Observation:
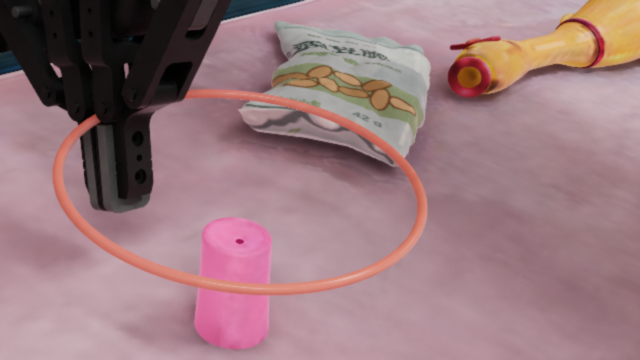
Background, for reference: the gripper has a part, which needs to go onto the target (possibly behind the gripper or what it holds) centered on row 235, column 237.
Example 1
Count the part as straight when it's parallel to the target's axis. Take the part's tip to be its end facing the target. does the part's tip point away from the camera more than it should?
yes

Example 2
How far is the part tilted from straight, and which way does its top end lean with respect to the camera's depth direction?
2.5 degrees, top end toward the camera

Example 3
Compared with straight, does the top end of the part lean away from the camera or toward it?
toward

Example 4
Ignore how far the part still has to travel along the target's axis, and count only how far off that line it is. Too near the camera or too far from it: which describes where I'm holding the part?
Too far from it.

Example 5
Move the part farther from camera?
No
